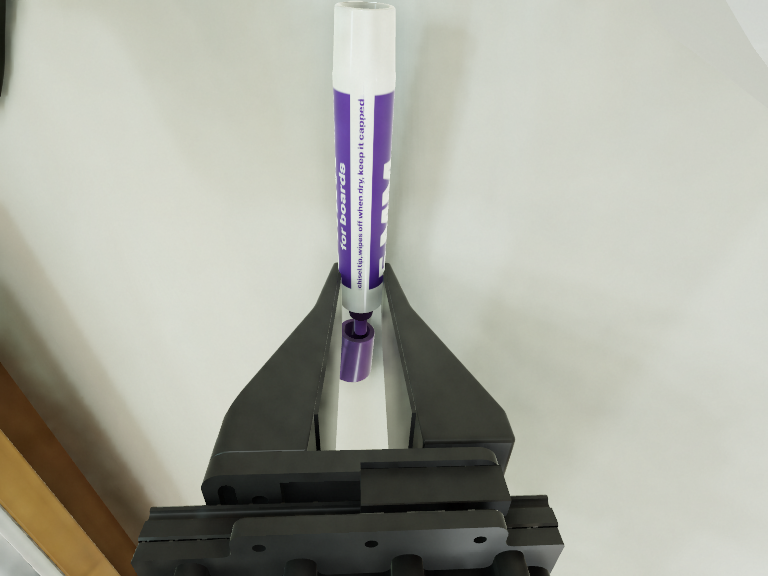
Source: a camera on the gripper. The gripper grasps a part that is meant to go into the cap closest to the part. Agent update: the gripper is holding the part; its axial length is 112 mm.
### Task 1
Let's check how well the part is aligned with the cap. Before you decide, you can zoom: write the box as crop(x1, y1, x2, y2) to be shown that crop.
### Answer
crop(300, 280, 420, 400)
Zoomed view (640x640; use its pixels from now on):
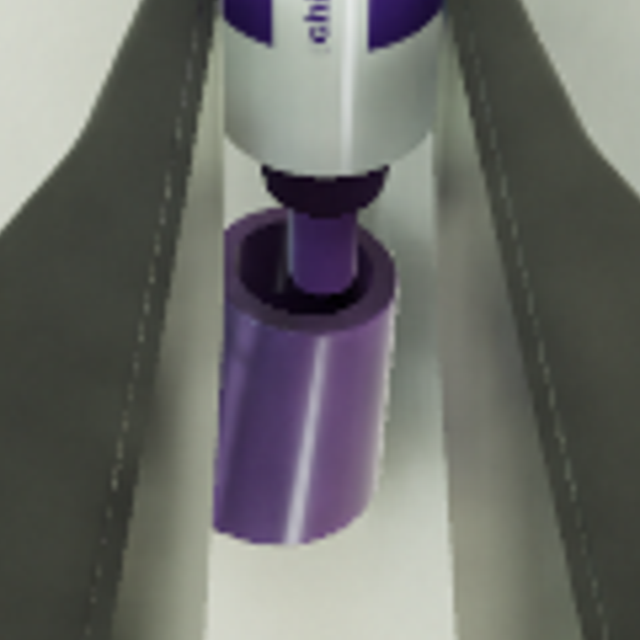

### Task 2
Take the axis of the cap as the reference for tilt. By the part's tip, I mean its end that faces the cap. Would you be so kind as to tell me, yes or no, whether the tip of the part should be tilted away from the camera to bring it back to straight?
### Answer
No

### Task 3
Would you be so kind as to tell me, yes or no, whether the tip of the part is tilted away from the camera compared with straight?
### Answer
Yes

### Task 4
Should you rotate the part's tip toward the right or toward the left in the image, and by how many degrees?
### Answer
Toward the left, 6°

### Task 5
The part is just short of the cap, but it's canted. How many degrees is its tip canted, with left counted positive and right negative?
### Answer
-6°

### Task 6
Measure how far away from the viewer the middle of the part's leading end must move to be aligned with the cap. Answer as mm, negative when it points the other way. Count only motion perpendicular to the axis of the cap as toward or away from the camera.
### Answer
7

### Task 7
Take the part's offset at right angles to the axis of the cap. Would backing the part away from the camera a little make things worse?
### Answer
No
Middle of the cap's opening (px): (304,266)
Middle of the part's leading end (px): (323,289)
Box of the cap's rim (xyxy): [234, 220, 372, 315]
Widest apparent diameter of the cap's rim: 140 px
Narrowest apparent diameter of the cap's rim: 93 px
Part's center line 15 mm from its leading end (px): (325,144)
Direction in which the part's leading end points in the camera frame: [-0.04, 0.77, 0.64]
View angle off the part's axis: 44 degrees
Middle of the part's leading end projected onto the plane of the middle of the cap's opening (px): (315,332)
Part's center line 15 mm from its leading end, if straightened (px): (349,137)
